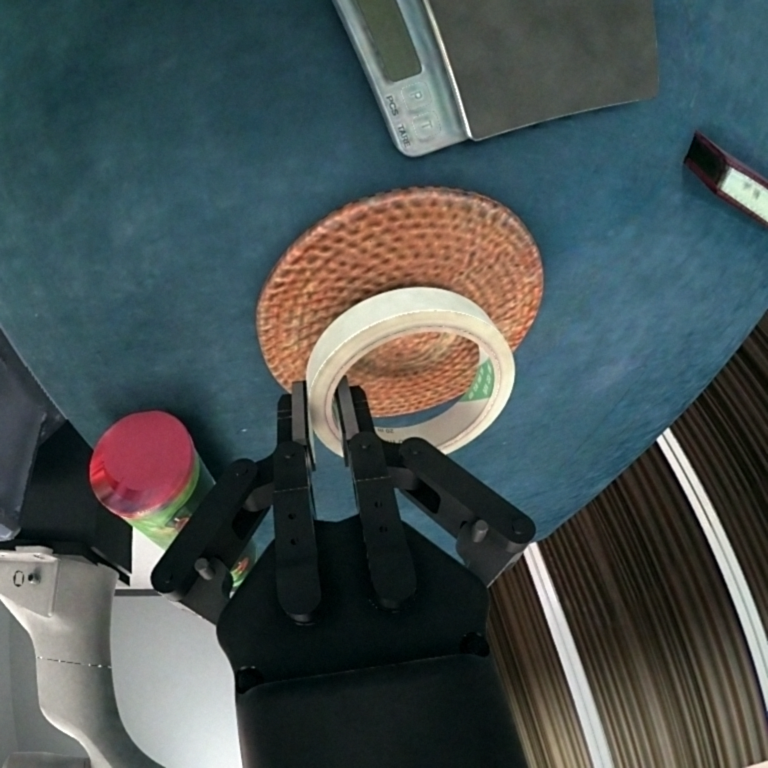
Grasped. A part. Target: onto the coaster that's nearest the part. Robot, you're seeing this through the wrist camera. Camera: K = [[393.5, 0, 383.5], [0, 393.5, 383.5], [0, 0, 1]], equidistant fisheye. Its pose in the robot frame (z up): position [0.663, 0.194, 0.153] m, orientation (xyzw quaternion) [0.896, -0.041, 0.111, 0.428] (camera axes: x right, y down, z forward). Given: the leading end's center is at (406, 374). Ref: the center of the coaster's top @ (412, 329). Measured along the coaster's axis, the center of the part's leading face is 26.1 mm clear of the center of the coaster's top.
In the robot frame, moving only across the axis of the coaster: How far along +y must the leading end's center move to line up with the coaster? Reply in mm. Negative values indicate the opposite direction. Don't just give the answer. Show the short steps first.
Move right ≈ 11.5 mm, along [0.95, 0.32, 0.00]
Move farther from the camera ≈ -1.0 mm, along [0.32, -0.95, 0.00]
y: 11.5 × 0.32 + -1.0 × -0.95 = 4.6 mm
So: 4.6
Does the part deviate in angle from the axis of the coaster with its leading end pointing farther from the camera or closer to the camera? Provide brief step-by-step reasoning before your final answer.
If it were straight, the part would be seen about 52° from end-on
It's seen about 43° from end-on
Its tail end leans 52 - 43 = 9° closer to the camera, so its leading end points farther from the camera
So: farther
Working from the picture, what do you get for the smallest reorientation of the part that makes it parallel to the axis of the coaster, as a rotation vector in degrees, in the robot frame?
[9, 3, 0]
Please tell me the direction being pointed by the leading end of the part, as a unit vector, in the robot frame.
[0.05, -0.16, -0.99]
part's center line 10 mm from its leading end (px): (411, 388)
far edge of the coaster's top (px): (439, 405)
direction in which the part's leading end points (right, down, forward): [-0.19, -0.65, 0.73]
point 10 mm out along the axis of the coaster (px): (418, 342)
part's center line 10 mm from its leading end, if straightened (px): (412, 390)
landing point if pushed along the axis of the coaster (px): (393, 338)
